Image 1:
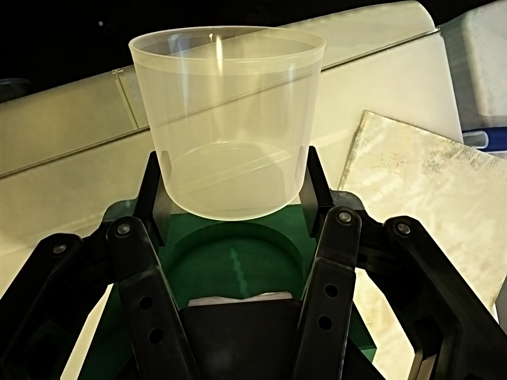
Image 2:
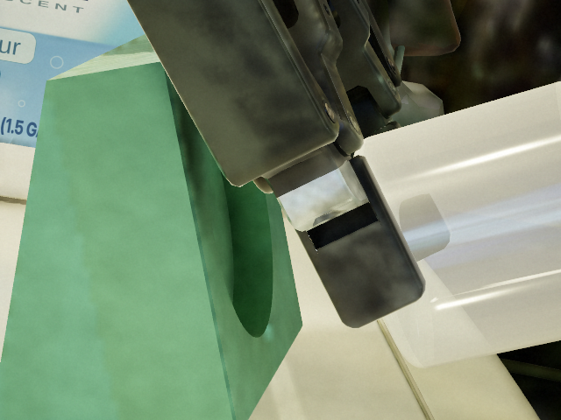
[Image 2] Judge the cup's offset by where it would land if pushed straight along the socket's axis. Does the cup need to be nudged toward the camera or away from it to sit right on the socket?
Away from it
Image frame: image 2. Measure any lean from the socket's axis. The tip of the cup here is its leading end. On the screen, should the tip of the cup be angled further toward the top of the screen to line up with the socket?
Yes
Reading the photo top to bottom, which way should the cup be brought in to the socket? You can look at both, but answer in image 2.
Toward the top
